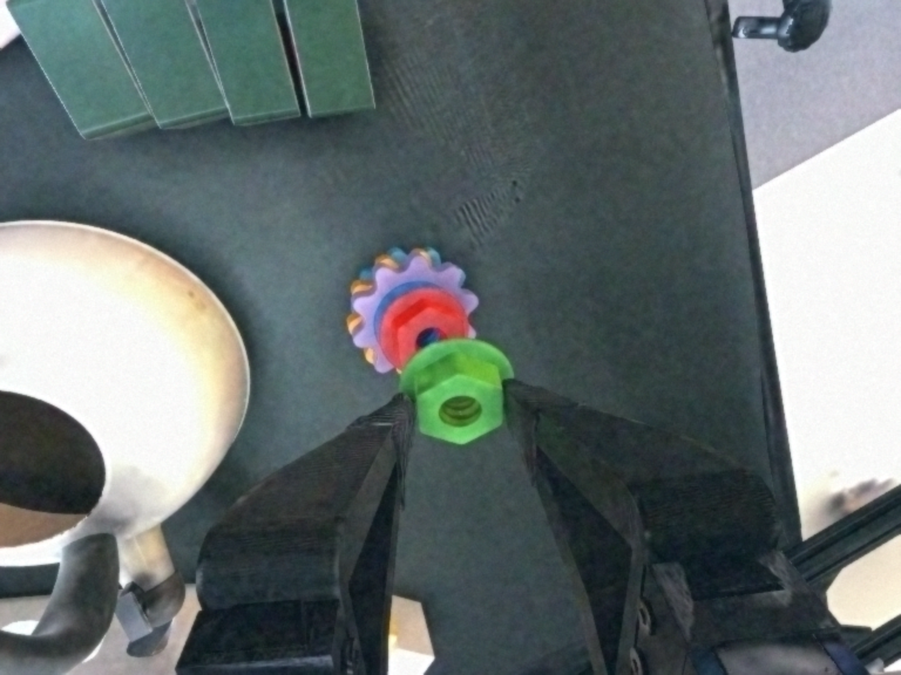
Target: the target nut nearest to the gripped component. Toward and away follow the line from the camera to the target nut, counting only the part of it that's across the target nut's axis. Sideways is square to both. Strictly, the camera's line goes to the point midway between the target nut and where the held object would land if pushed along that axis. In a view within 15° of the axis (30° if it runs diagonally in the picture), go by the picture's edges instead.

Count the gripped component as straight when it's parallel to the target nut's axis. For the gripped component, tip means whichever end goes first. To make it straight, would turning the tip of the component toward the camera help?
No
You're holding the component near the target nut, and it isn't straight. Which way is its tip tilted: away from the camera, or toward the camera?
toward
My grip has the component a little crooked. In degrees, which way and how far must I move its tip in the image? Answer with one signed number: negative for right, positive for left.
16°
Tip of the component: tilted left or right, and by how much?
Right by 16°
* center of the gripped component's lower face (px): (456, 381)
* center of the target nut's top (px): (431, 344)
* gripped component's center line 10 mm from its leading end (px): (459, 404)
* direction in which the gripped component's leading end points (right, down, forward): [-0.08, -0.59, 0.81]
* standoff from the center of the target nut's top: 30 mm
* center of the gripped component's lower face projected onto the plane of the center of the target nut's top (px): (432, 344)
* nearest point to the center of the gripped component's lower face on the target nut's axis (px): (454, 381)
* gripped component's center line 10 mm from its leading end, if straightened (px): (465, 397)
